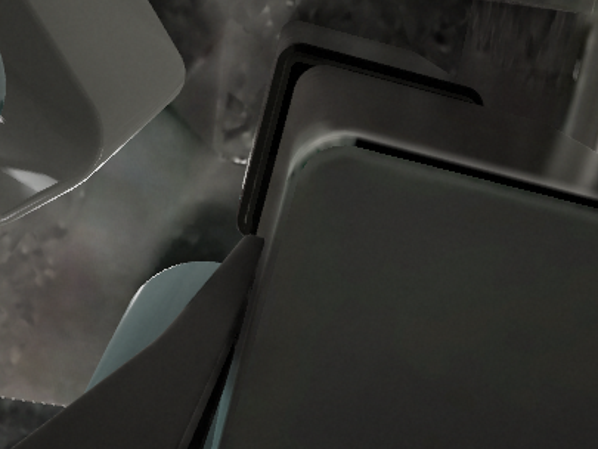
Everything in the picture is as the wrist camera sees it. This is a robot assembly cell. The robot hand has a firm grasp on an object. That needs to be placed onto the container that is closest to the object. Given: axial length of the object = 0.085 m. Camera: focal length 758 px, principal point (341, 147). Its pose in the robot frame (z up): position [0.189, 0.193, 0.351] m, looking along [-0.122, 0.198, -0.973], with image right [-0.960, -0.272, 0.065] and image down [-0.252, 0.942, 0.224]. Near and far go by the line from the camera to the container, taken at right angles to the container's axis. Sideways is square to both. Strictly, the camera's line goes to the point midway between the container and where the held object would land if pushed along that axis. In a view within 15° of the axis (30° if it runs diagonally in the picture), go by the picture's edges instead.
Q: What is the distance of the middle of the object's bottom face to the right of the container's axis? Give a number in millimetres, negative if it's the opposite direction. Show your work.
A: Leading end at (400, 221), container at (361, 172)
Gap along the axis ≈ 46.0 mm
Pushed straight on, it lands at (379, 174)
Its miss has a component of 16.1 px right
Scale that way ≈ 3.25 px/mm
Offset = 16.1 / 3.25 = 5.0 mm
Answer: +5.0

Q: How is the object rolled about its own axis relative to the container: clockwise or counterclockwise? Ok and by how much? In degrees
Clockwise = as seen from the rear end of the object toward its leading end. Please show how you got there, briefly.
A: Across its leading end, its midline runs from (268, 188) to (528, 253)
Matched to the container, that would run from (268, 187) to (527, 254)
So it's rolled about 1° counterclockwise
Answer: Counterclockwise, 1°

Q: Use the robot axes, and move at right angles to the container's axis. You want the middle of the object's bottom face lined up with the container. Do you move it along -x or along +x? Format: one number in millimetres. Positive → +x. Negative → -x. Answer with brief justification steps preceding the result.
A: Move right ≈ -5.0 mm, along [-0.79, -0.61, 0.00]
Move to the far side ≈ -2.5 mm, along [-0.61, 0.79, 0.00]
x: -5.0 × -0.79 + -2.5 × -0.61 = 5.5 mm
Answer: +5.5

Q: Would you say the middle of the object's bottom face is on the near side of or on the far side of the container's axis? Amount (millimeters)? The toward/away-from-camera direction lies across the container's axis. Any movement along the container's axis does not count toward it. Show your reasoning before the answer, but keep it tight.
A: Leading end at (400, 221), container at (361, 172)
Gap along the axis ≈ 46.0 mm
Pushed straight on, it lands at (379, 174)
Its miss has a component of 7.8 px to the far side
Scale that way ≈ 3.12 px/mm
Offset = 7.8 / 3.12 = 2.5 mm
Answer: Far side, 2.5 mm

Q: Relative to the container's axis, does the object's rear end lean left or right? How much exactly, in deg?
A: Left, 1°

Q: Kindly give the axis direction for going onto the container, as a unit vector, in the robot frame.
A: [0.00, 0.00, -1.00]

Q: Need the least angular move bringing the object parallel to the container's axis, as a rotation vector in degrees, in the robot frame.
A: [0, -1, 0]

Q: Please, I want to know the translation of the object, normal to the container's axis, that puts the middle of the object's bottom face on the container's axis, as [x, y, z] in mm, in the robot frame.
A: [5.5, 1.0, 0.0]

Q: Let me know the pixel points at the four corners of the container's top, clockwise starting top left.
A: (291, 51), (484, 104), (425, 284), (241, 239)

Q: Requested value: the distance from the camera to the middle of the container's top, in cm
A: 23.4 cm

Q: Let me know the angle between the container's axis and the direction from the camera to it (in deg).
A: 16°

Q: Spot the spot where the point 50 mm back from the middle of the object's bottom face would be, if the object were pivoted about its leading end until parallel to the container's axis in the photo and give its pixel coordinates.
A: (438, 307)
